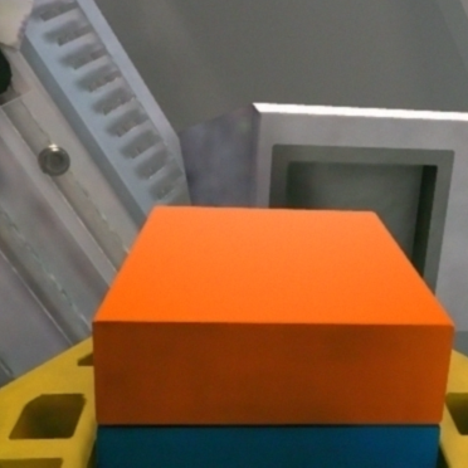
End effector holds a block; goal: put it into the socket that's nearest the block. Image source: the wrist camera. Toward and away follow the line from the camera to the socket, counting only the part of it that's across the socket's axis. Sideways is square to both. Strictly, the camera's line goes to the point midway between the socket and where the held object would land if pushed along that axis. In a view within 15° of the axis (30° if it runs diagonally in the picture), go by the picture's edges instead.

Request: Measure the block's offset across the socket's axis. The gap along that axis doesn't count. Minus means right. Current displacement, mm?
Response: 37 mm
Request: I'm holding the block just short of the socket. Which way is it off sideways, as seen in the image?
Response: Left.
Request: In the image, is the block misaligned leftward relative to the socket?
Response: Yes
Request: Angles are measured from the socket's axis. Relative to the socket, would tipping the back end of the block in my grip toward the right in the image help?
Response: Yes
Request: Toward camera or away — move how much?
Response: 22 mm away from the camera.
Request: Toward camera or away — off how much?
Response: 22 mm toward the camera.
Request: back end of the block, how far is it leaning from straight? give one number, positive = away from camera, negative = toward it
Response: -2°
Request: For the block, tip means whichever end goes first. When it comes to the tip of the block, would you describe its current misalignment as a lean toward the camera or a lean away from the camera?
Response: Away
